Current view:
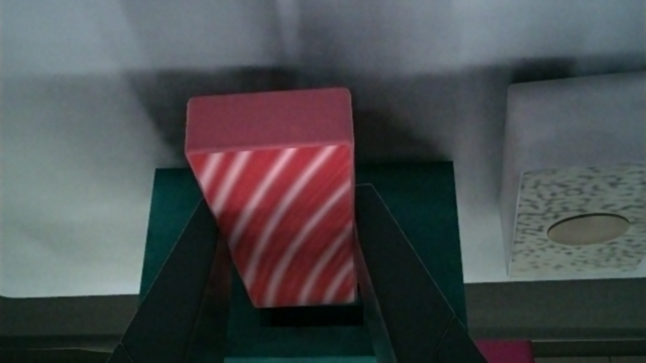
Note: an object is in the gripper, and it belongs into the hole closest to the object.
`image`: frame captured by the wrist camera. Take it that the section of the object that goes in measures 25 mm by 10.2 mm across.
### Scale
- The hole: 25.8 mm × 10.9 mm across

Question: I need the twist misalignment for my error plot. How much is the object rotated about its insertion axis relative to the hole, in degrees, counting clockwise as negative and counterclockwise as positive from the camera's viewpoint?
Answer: 3°

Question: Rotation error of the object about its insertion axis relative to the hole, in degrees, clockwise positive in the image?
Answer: -3

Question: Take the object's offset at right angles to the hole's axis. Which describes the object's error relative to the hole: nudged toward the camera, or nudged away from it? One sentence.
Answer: It's nudged away from the camera.
